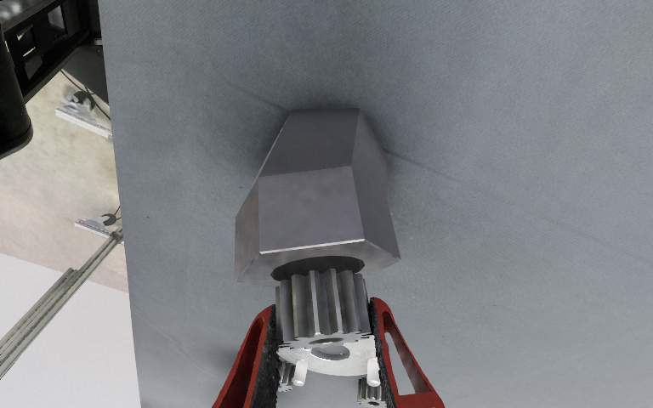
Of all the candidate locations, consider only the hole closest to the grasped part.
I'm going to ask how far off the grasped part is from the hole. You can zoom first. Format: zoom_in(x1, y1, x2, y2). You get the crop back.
zoom_in(220, 200, 390, 370)
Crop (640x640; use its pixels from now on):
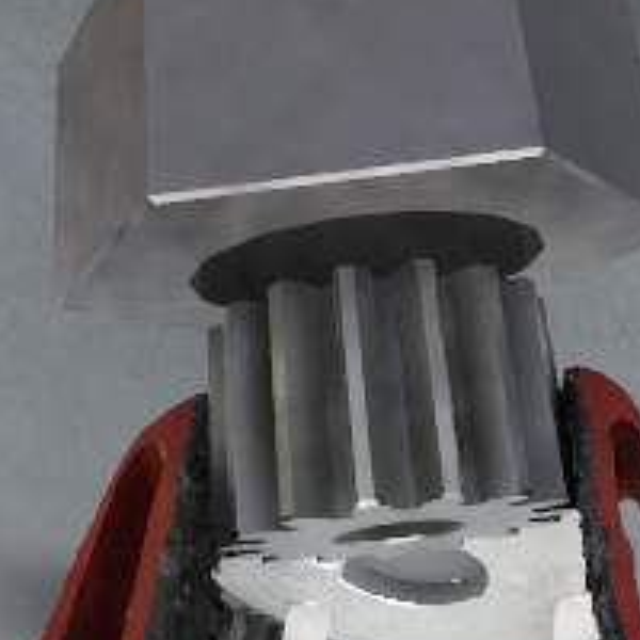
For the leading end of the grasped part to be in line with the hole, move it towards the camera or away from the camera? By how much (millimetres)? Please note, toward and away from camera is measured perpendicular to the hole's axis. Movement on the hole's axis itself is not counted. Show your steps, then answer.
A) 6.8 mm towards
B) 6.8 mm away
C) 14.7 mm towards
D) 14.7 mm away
Leading end at (376, 318), hole at (368, 269)
Gap along the axis ≈ 4.5 mm
Pushed straight in, it lands at (373, 283)
Its miss has a component of 14.4 px away from the camera
Scale that way ≈ 2.12 px/mm
Offset = 14.4 / 2.12 = 6.8 mm
Answer: A
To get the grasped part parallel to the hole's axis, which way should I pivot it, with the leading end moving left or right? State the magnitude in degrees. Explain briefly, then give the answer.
Leading end at (376, 318)
20 mm back along its center line: (393, 484)
If it were straight, that would be at (394, 485)
The difference has a component of 0.9 px left
At about 8.41 px/mm, that's 0.9 / 8.41 = 0.1 mm
Its rear end leans asin(0.1 / 20) = 0° that way
Answer: 0°
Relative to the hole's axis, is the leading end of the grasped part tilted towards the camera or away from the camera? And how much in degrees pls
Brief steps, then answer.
If it were straight, the grasped part would be seen about 77° from end-on
It's seen about 73° from end-on
Its rear end leans 77 - 73 = 4° towards the camera, so its leading end points away from the camera
Answer: 4° away
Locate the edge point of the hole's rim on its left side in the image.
(191, 290)
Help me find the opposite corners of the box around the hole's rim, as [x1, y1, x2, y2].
[192, 210, 542, 316]
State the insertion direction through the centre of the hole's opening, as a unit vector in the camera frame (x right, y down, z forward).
[-0.12, -0.88, 0.46]
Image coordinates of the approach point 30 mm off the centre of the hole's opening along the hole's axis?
(396, 531)
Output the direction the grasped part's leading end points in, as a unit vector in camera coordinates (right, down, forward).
[-0.11, -0.85, 0.52]
